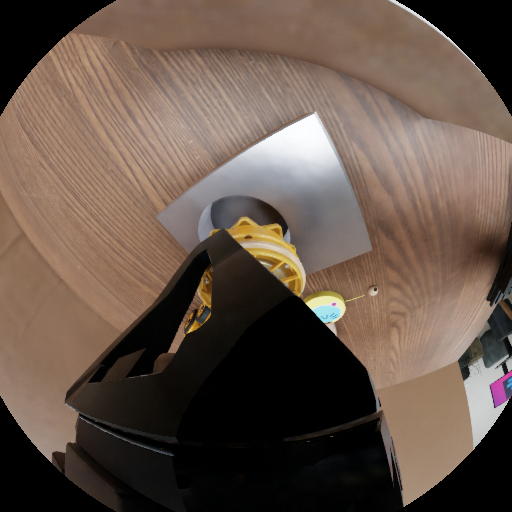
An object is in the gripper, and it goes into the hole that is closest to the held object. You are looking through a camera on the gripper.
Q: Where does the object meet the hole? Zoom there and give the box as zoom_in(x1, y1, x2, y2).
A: zoom_in(170, 160, 350, 340)
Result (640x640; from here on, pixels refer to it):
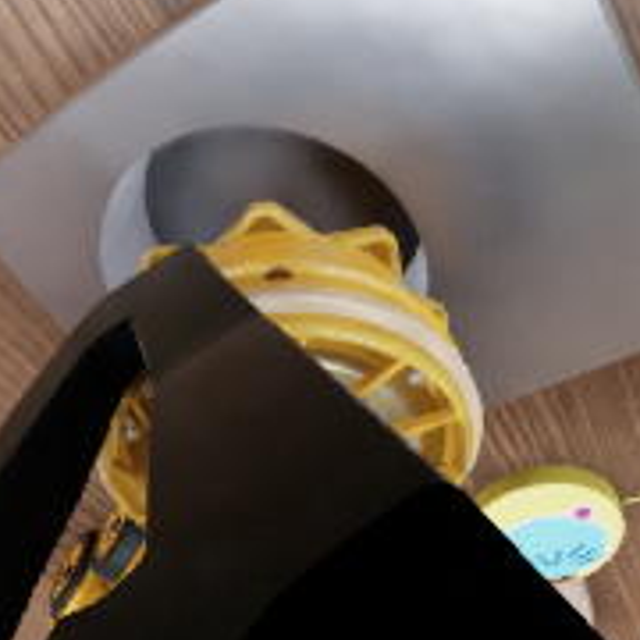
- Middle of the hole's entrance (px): [257, 281]
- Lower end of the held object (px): [279, 346]
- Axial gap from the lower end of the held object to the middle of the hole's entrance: 8.7 mm
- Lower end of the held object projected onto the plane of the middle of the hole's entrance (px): [287, 312]
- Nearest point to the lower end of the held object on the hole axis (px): [246, 314]
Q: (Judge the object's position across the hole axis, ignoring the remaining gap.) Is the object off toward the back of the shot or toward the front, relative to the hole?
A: Toward the back
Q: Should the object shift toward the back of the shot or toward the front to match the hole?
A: Toward the front
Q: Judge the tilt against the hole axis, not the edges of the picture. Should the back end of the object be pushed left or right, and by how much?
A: Left, 11°
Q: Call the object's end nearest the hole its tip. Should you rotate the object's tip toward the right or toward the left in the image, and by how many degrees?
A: Toward the right, 11°
